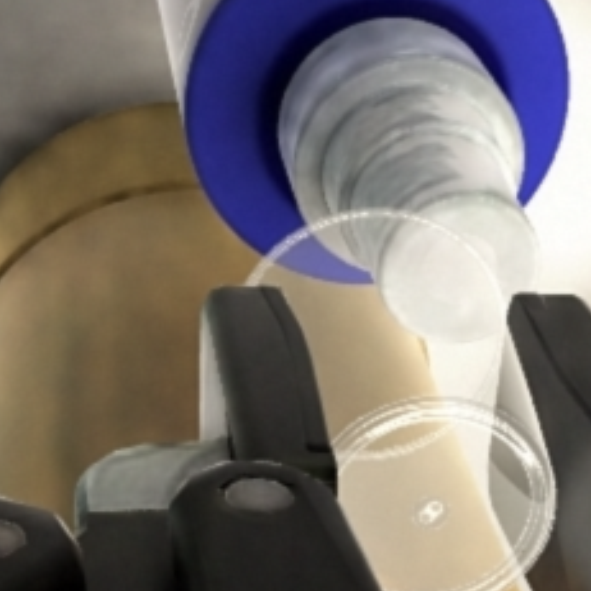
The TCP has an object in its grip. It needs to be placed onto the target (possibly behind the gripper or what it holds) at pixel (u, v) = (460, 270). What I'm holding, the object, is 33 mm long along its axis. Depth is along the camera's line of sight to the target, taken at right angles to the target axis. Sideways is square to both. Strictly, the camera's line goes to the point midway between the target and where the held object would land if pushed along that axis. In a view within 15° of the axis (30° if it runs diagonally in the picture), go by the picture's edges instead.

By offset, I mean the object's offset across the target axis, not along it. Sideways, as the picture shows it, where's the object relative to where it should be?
Too far left

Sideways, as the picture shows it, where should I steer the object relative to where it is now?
Further right

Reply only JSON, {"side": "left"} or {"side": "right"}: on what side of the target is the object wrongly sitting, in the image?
{"side": "left"}
